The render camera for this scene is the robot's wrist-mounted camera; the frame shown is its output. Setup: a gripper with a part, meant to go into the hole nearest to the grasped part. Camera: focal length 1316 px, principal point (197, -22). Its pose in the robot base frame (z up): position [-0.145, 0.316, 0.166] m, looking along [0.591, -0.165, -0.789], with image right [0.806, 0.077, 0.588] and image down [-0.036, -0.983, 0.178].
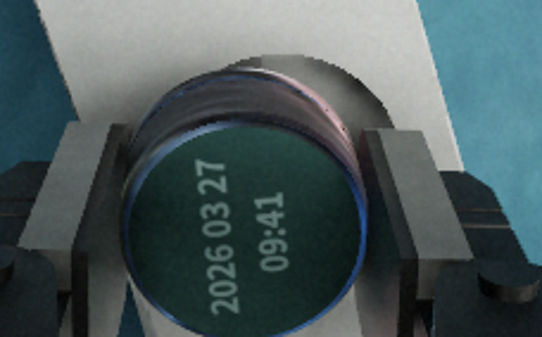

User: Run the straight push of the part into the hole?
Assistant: No. Move the part 4.9 mm right. Then slide it straight in.
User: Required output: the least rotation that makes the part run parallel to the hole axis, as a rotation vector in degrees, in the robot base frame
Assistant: [0, 0, 0]
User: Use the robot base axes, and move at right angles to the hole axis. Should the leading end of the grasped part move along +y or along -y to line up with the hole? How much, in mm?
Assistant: +y, 0.9 mm
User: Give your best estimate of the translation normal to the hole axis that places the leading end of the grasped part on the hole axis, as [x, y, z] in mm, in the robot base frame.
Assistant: [3.9, 0.9, 2.9]
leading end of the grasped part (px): (240, 177)
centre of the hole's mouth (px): (279, 169)
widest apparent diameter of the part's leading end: 233 px
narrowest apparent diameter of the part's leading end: 214 px
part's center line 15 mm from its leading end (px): (244, 232)
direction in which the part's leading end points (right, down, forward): [0.00, -0.27, 0.96]
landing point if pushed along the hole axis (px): (240, 173)
